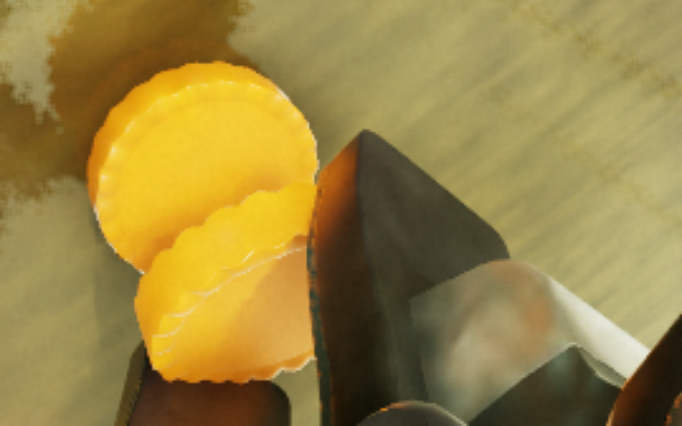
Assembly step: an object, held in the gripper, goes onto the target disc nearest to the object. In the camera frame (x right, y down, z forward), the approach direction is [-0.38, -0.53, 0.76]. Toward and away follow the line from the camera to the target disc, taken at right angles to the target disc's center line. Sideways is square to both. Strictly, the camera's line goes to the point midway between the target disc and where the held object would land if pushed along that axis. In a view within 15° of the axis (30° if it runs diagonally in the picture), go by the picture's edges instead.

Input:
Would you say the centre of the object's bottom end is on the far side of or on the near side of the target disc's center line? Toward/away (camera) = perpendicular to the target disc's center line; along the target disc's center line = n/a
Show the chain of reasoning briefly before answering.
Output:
Leading end at (268, 267), target disc at (213, 189)
Gap along the axis ≈ 20.6 mm
Pushed straight on, it lands at (212, 179)
Its miss has a component of 8.4 px to the near side
Scale that way ≈ 5.92 px/mm
Offset = 8.4 / 5.92 = 1.4 mm
=> Near side
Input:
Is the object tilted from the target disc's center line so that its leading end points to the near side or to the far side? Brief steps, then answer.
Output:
Leading end at (268, 267)
10 mm back along its center line: (300, 342)
If it were straight, that would be at (303, 322)
The difference has a component of 18.7 px to the far side
At about 6.18 px/mm, that's 18.7 / 6.18 = 3.0 mm
Its tail end leans asin(3.0 / 10) = 17° that way, so its leading end points to the near side
=> Near side
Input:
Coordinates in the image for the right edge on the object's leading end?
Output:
(392, 209)
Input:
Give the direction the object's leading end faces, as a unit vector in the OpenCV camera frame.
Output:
[-0.35, -0.77, 0.53]
